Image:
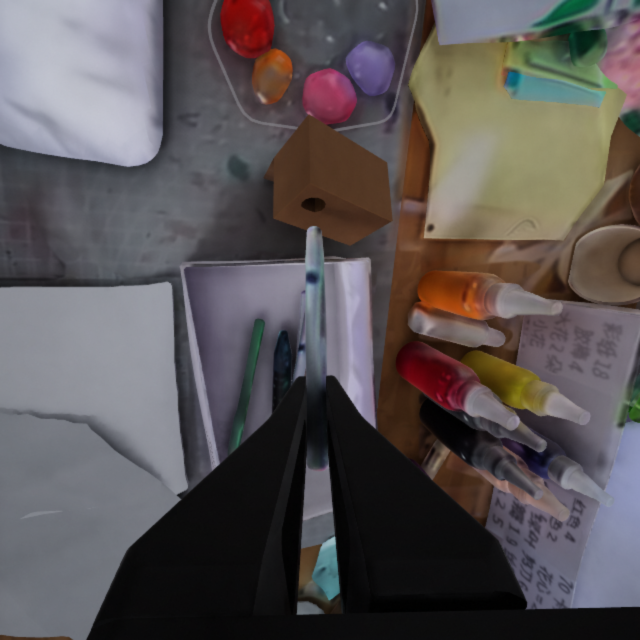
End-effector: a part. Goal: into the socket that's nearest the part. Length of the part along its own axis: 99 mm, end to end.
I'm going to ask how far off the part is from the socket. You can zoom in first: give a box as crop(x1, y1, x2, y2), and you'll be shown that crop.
crop(220, 170, 360, 310)
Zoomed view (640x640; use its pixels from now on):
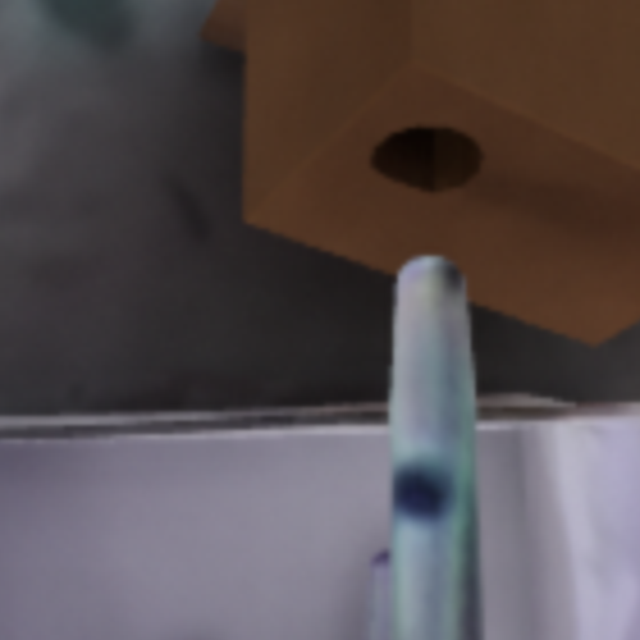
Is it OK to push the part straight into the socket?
Not yet. Swing the part's rear end 4.1 deg further from the camera, pivoting on its leading end. Then guide it straight in.
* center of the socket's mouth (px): [426, 161]
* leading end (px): [430, 267]
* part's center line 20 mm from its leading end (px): [433, 450]
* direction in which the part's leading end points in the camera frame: [-0.02, -0.95, 0.31]
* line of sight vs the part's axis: 55.5 deg
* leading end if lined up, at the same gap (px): [429, 268]
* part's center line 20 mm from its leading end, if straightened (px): [435, 457]
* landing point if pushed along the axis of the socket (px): [427, 159]
